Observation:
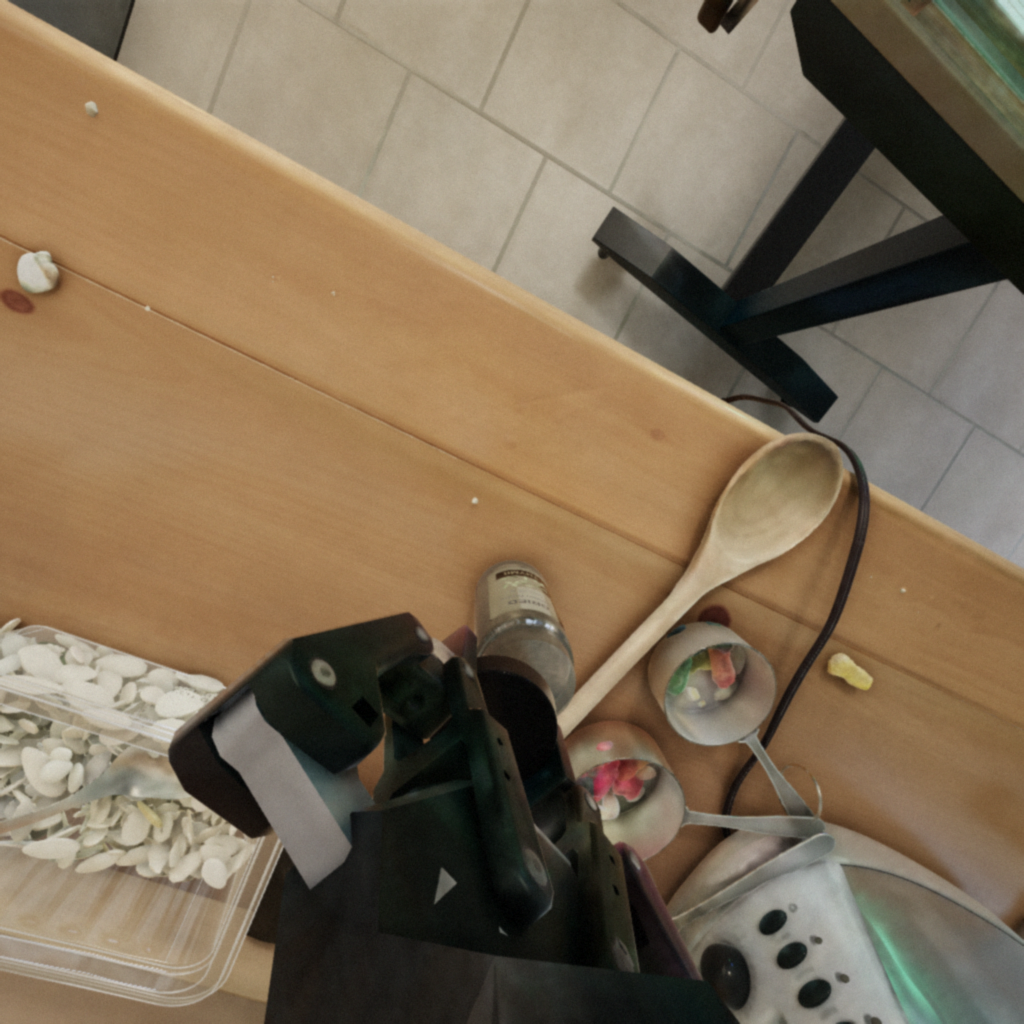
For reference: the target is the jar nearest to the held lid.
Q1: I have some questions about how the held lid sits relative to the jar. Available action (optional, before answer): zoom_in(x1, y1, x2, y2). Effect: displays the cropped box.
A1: zoom_in(340, 600, 640, 900)
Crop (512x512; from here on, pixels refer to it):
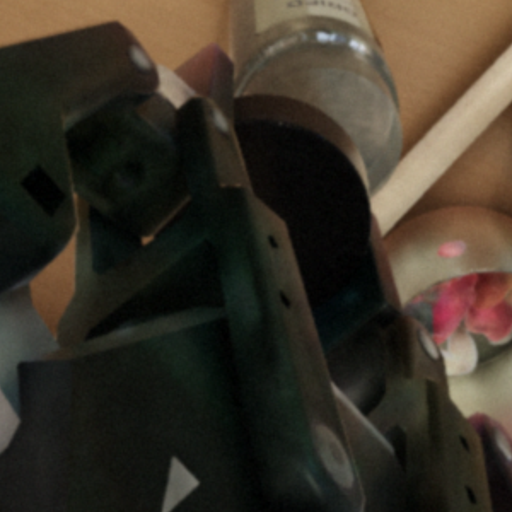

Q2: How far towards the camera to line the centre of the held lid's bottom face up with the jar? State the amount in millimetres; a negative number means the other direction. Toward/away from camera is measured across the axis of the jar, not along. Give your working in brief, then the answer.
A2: Leading end at (263, 191), jar at (320, 144)
Gap along the axis ≈ 5.8 mm
Pushed straight on, it lands at (262, 174)
Its miss has a component of 21.9 px further from the camera
Scale that way ≈ 4.16 px/mm
Offset = 21.9 / 4.16 = 5.3 mm
Answer: 5.3

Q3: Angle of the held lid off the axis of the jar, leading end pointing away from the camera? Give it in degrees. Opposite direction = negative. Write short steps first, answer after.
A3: Leading end at (263, 191)
10 mm back along its center line: (261, 221)
If it were straight, that would be at (265, 223)
The difference has a component of 2.9 px nearer to the camera
At about 4.48 px/mm, that's 2.9 / 4.48 = 0.6 mm
Its rear end leans asin(0.6 / 10) = 3° that way, so its leading end points further from the camera
Answer: 3

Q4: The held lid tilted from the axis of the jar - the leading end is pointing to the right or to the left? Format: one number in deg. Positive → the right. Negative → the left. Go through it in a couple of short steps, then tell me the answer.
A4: Leading end at (263, 191)
10 mm back along its center line: (261, 221)
If it were straight, that would be at (265, 223)
The difference has a component of 3.4 px to the left
At about 5.15 px/mm, that's 3.4 / 5.15 = 0.7 mm
Its rear end leans asin(0.7 / 10) = 4° that way, so its leading end points to the right
Answer: 4
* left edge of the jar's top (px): (237, 155)
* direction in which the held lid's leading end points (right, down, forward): [0.00, -0.16, 0.99]
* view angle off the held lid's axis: 32°
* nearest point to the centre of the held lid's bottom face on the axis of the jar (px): (323, 160)
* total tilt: 5°
